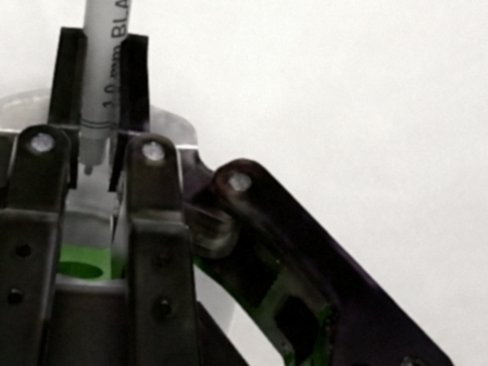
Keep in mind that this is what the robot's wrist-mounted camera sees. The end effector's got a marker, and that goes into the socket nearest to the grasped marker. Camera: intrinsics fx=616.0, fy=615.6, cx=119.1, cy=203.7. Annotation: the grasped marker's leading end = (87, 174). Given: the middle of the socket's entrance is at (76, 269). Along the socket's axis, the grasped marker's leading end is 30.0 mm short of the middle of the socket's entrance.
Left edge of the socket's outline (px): (48, 266)
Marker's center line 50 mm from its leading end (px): (107, 14)
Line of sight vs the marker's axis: 54°
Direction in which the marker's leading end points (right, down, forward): [-0.13, 0.78, 0.62]
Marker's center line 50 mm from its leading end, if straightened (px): (108, 2)
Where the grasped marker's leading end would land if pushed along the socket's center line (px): (76, 269)
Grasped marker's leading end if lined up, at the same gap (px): (87, 174)

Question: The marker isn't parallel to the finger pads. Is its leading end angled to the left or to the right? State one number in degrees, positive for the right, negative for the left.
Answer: 0

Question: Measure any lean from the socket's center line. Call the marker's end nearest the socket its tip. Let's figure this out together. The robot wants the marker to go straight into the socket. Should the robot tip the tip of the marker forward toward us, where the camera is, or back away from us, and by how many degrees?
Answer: Forward toward us, 27 degrees.

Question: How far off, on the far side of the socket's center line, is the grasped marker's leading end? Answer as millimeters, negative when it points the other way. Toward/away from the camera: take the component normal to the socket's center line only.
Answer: 0.1

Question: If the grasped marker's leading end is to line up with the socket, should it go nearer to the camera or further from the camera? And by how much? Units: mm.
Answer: Nearer, 0.1 mm
